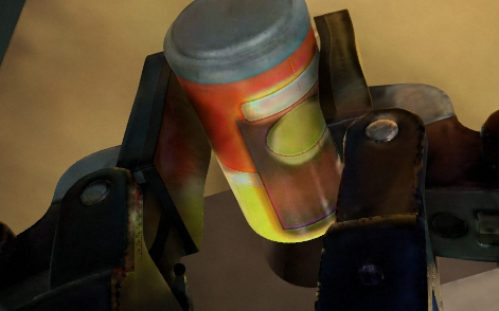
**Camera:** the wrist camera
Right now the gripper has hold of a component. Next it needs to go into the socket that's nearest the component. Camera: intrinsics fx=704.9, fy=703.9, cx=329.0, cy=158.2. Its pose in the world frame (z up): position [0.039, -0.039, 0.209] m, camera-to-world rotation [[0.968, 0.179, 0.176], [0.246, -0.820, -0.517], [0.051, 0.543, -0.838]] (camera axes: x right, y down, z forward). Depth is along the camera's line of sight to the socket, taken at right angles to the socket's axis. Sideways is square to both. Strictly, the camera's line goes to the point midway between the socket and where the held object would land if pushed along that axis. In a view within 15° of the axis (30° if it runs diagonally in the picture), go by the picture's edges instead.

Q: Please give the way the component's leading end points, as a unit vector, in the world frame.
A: [0.46, -0.87, -0.19]

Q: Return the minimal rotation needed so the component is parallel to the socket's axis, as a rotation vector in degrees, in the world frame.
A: [10, 5, 0]

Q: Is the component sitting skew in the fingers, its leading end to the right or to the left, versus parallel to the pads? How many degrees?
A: right, 1°

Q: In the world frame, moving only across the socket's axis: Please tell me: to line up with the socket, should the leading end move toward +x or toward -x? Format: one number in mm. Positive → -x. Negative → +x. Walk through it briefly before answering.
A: Move to the right ≈ -0.3 mm, along [0.81, 0.54, -0.23]
Move away from the viewer ≈ -0.4 mm, along [-0.39, 0.21, -0.90]
x: -0.3 × 0.81 + -0.4 × -0.39 = -0.1 mm
=> +0.1

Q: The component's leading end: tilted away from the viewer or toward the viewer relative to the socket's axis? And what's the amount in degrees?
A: toward, 11°

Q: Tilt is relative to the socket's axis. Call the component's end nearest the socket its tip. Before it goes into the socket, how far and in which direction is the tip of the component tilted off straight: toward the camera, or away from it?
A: 11° toward the camera

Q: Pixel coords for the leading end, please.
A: (302, 198)

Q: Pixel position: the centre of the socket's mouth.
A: (317, 234)

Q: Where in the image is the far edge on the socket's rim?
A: (297, 191)

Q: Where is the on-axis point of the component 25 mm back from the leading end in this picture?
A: (271, 118)

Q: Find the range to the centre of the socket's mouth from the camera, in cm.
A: 17.6 cm

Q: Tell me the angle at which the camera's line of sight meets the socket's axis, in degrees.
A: 30°

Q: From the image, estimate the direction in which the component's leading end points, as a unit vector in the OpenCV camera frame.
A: [0.23, 0.69, 0.69]

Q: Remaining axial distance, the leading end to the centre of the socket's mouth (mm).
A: 17.3 mm

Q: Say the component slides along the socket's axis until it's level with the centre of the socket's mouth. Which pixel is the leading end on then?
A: (317, 232)

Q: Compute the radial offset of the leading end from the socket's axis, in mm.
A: 0.5 mm
